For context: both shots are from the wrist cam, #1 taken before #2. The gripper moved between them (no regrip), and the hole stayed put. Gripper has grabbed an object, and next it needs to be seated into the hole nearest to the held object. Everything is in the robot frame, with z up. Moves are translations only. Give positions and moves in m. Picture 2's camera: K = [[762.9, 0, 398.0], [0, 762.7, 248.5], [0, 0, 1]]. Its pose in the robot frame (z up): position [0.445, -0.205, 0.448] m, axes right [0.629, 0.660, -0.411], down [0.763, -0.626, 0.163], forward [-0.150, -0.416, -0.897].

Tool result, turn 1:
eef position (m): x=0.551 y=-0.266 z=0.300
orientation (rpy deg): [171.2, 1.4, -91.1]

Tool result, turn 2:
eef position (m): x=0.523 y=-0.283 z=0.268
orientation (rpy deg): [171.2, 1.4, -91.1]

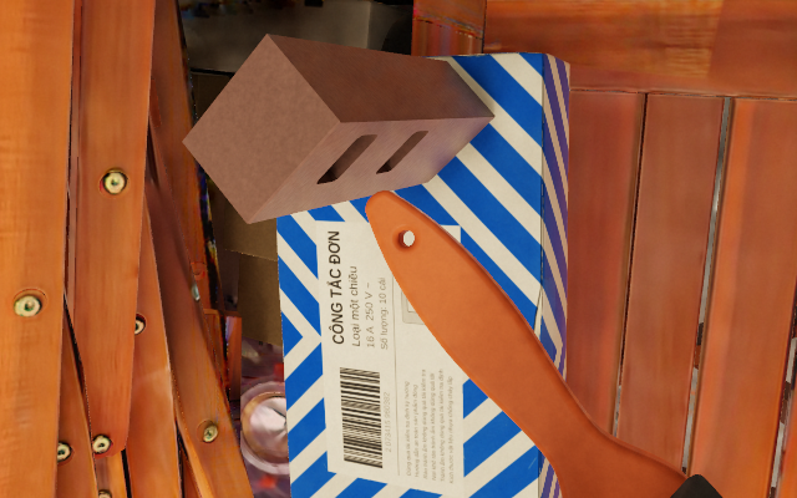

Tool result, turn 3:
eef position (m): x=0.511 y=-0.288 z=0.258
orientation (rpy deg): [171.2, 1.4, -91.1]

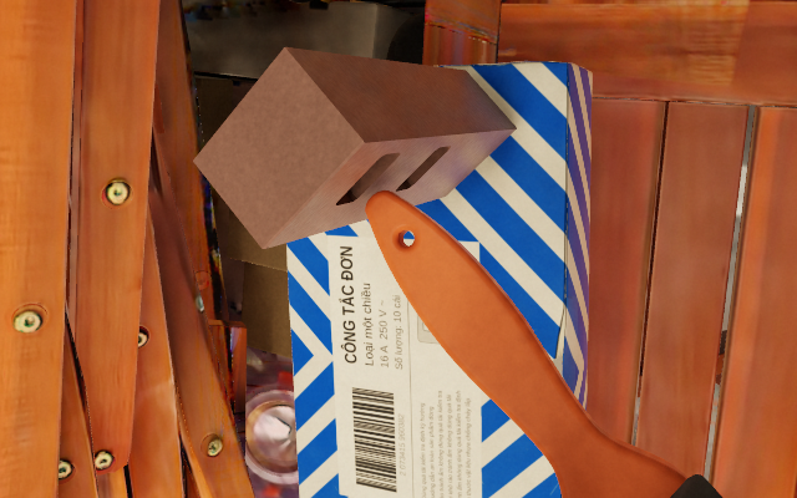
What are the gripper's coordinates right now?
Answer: x=0.511 y=-0.288 z=0.258
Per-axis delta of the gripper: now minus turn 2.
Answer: x=-0.012 y=-0.005 z=-0.010
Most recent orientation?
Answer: [171.2, 1.4, -91.1]
